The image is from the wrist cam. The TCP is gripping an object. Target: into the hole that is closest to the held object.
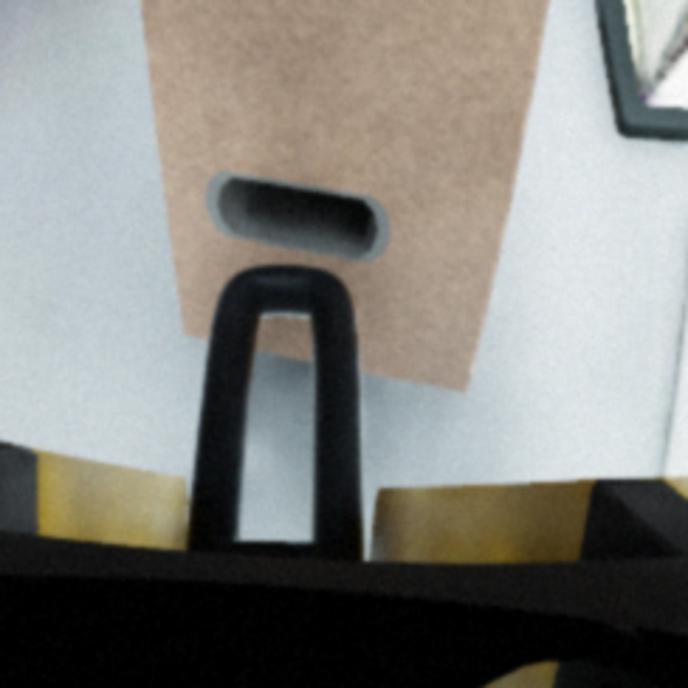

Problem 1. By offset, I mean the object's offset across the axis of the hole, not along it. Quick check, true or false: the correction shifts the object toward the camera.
True
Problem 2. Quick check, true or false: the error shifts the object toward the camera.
False
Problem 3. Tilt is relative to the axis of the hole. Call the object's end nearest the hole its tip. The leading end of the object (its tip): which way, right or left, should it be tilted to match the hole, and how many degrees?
Right, 15°
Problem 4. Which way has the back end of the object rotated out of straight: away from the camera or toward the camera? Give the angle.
Away from the camera, 6°
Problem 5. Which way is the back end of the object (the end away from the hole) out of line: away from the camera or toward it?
Away from the camera
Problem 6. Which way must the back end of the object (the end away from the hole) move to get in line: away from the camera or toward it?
Toward it
